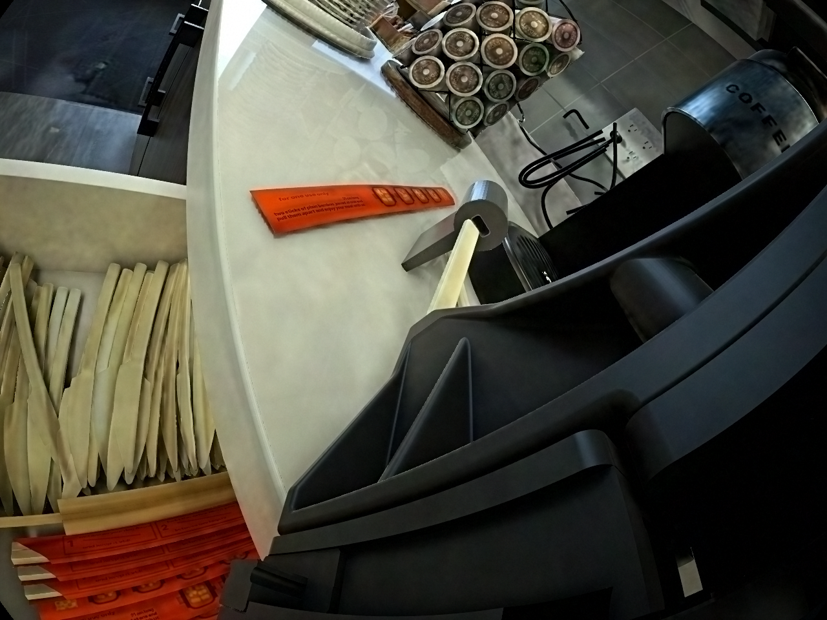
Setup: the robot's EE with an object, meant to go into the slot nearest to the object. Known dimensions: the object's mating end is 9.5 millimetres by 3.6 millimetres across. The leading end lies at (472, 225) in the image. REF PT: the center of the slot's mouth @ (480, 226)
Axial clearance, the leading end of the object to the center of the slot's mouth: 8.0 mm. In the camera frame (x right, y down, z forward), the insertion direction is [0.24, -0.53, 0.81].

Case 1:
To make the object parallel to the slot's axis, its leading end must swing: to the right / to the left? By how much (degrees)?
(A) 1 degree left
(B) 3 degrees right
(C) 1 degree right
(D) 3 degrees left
D

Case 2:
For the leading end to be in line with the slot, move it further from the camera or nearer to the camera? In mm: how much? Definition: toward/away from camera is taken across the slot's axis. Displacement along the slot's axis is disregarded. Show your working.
Leading end at (472, 225), slot at (480, 226)
Gap along the axis ≈ 8.0 mm
Pushed straight in, it lands at (473, 220)
Its miss has a component of 3.7 px nearer to the camera
Scale that way ≈ 1.89 px/mm
Offset = 3.7 / 1.89 = 2.0 mm
So: Further, 2.0 mm

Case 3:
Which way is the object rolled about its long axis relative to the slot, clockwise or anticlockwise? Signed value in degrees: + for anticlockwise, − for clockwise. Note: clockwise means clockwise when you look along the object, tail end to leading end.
+1

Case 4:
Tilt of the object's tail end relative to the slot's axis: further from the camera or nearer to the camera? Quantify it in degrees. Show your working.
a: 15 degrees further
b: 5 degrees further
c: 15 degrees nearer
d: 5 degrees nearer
If it were straight, the object would be seen about 19° from end-on
It's seen about 34° from end-on
Its tail end leans 34 - 19 = 15° further from the camera, so its leading end points nearer to the camera
So: a
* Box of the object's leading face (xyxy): [464, 216, 480, 233]
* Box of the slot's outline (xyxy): [470, 214, 490, 237]
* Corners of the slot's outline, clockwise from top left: (470, 219), (479, 214), (490, 232), (481, 237)
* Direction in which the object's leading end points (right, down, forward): [0.32, -0.71, 0.63]
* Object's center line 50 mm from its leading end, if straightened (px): (459, 270)
